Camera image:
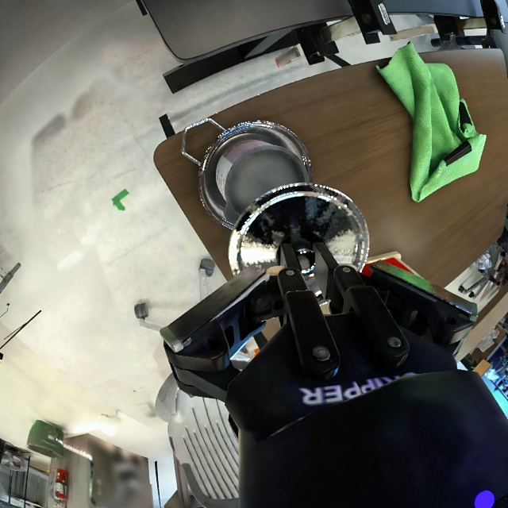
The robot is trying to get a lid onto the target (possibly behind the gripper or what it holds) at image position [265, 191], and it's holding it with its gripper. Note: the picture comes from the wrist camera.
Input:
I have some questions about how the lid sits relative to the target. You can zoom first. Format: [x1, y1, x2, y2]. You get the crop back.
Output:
[170, 110, 450, 390]
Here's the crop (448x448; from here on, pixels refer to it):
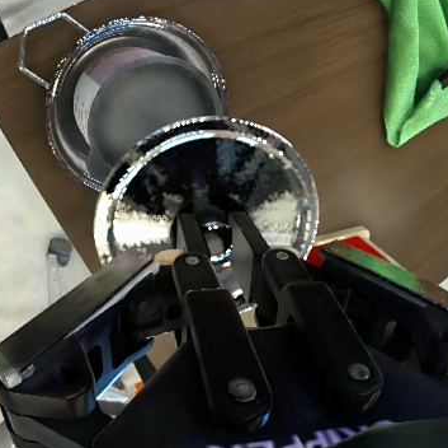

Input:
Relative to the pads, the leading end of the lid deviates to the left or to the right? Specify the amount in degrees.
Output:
0.5° right

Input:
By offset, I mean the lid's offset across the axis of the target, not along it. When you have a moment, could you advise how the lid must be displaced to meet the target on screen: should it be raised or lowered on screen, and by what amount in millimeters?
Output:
Raised, 33.9 mm

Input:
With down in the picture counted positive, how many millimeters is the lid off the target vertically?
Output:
33.9 mm

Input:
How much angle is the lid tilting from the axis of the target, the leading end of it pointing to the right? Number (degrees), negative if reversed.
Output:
+14.2

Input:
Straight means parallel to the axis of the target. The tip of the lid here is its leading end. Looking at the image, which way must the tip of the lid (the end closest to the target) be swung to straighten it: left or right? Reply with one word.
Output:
left

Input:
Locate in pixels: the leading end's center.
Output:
[209, 228]

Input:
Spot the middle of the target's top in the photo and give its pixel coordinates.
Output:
[153, 129]

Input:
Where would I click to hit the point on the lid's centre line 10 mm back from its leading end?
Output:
[213, 240]

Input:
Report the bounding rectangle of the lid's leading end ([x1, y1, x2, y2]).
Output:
[109, 131, 302, 305]

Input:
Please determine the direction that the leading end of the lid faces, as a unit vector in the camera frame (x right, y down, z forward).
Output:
[-0.01, -0.48, 0.88]

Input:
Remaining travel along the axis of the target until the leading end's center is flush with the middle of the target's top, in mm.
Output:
36.4 mm

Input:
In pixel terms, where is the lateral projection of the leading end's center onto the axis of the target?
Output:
[181, 155]

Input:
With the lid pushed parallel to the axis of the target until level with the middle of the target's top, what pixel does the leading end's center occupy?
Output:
[180, 193]

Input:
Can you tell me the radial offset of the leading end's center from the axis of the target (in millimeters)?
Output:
37.0
